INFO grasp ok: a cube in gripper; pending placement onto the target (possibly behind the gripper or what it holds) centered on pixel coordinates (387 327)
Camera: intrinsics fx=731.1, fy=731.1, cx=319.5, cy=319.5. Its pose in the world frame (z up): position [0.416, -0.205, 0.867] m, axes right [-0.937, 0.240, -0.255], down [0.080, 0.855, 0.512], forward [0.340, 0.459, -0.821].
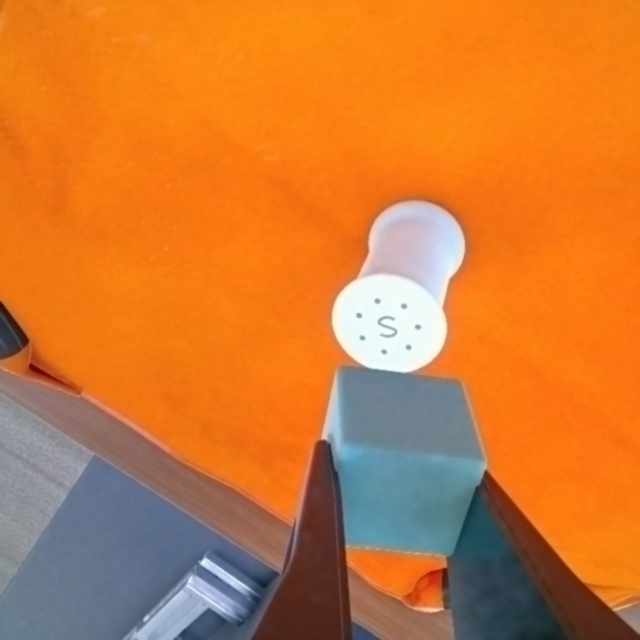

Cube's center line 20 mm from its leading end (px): x=399, y=494
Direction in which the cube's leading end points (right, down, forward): [-0.02, -0.53, 0.85]
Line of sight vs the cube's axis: 39.9°
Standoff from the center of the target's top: 46 mm
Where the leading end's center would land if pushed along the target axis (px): x=421, y=300
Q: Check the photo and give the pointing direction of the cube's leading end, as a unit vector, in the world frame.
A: [0.26, -0.07, -0.96]
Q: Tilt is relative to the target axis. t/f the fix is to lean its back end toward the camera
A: false
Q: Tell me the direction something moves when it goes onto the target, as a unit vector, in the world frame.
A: [0.00, 0.00, -1.00]
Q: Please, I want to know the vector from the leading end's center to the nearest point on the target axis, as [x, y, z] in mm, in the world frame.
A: [9.9, 6.6, 0.0]
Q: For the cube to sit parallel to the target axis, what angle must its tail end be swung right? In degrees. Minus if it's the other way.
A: -15.3
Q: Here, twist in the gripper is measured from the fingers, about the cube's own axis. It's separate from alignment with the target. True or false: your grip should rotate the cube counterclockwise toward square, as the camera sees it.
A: True
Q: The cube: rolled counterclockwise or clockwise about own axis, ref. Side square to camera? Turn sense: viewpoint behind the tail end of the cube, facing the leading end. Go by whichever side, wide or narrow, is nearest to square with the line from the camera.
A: Clockwise
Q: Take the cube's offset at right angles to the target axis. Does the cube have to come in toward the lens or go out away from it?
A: out
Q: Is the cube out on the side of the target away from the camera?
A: No
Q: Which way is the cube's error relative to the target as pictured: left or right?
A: Right
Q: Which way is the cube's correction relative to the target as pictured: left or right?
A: Left
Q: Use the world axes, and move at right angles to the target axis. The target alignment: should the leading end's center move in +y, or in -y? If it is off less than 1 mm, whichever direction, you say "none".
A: +y
